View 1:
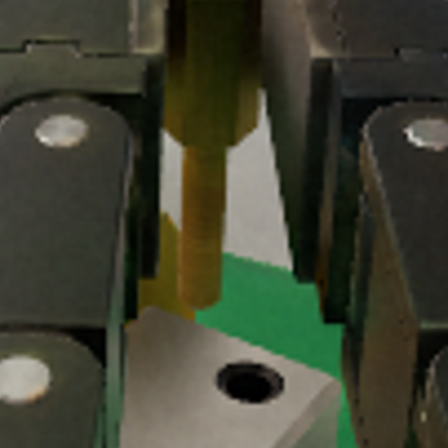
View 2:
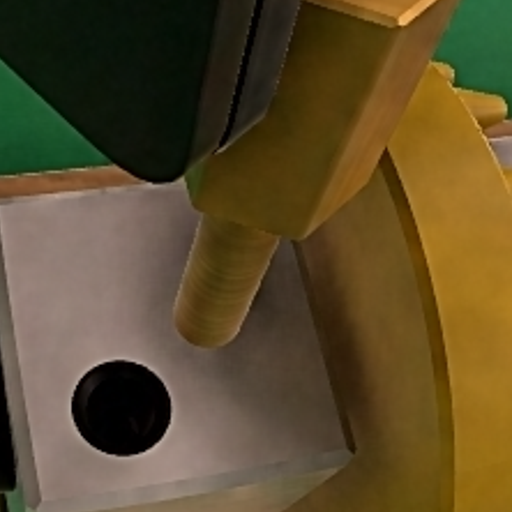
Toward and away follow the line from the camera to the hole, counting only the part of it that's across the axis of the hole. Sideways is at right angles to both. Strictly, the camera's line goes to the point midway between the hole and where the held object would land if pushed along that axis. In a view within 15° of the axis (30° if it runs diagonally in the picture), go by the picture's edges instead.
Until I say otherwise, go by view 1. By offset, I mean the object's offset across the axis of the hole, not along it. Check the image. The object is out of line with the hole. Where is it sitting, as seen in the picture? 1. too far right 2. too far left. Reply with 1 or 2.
2
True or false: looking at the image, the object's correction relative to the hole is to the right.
True
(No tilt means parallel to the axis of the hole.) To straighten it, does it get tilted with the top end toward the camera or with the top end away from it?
Top away
